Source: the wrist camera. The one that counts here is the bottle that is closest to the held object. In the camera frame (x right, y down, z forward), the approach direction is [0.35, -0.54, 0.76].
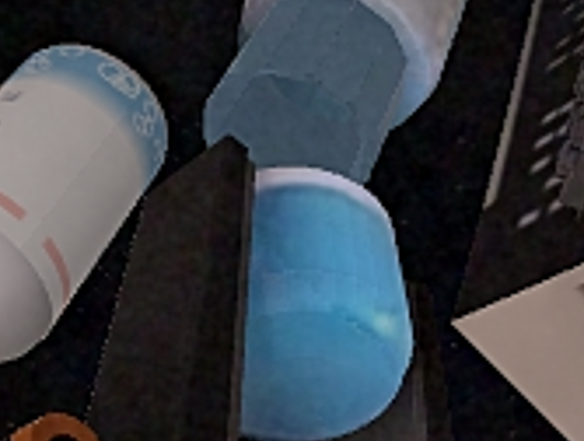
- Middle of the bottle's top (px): [284, 143]
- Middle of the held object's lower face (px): [286, 252]
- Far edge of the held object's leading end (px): [253, 323]
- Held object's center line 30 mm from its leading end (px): [296, 382]
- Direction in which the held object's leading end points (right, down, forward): [-0.02, -0.55, 0.83]
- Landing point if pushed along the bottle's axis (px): [312, 198]

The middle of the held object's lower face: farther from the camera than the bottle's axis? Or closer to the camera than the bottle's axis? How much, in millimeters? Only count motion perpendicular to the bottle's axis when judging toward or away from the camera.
Farther, 9 mm

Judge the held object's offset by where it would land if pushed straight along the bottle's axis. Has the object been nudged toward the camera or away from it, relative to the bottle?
Away from it

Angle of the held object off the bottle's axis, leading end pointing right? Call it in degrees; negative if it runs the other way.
-19.8

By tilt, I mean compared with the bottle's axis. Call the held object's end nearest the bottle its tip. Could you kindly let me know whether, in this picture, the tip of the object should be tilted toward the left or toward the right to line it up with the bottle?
The tip should be tilted toward the right.

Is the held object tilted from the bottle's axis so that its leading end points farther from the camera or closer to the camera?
Farther
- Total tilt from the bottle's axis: 21.8°
